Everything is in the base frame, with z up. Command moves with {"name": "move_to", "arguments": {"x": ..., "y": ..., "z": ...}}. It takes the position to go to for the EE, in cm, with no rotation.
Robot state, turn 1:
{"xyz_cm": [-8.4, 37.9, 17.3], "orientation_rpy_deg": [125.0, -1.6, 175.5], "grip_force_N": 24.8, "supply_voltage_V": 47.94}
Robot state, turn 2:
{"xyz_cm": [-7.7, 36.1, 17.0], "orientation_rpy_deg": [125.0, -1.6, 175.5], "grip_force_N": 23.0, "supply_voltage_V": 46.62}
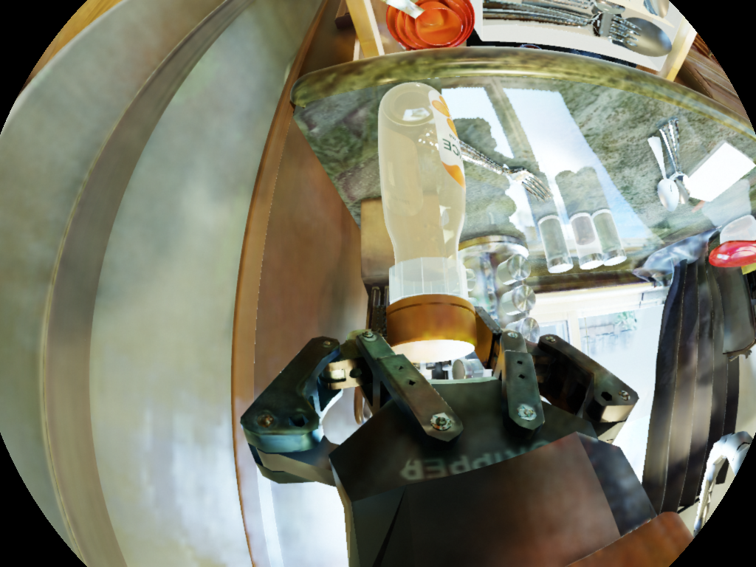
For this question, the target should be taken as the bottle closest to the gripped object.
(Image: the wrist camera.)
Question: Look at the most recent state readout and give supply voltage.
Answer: 46.62 V
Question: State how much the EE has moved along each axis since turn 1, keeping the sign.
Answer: [0.7, -1.8, -0.3]
